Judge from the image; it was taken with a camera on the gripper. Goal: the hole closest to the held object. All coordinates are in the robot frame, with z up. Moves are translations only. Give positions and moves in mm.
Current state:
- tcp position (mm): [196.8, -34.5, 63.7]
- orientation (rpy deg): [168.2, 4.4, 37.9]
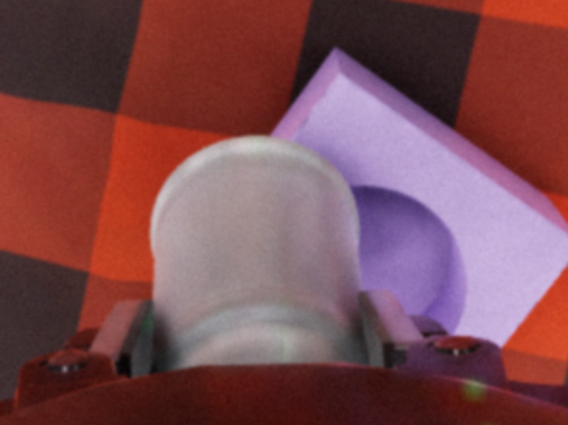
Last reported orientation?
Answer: [168.2, 4.4, 37.9]
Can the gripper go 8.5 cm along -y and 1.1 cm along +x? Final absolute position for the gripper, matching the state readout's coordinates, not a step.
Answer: [207.8, -119.5, 63.7]
